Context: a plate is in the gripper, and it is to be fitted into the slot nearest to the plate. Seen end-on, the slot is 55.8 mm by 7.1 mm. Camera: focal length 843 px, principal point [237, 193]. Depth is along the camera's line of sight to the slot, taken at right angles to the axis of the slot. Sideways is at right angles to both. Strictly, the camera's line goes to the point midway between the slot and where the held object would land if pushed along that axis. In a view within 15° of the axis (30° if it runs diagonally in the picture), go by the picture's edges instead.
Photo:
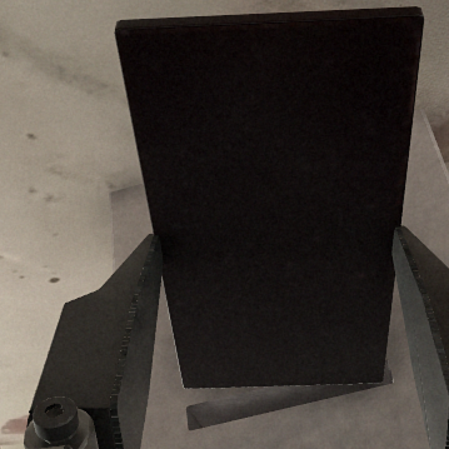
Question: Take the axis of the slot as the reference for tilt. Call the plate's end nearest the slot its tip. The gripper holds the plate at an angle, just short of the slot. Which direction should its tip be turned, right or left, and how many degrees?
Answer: Right, 12.6 degrees
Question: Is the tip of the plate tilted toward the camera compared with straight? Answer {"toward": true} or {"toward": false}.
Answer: {"toward": true}
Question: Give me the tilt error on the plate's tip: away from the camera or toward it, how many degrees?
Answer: Toward the camera, 3.6°
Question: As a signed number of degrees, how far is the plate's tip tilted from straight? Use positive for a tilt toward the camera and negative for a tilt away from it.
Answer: +3.6°
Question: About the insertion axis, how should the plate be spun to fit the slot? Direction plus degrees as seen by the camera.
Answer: CCW 6.9°
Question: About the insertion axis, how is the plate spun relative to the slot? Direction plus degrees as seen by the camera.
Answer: CW 6.9°
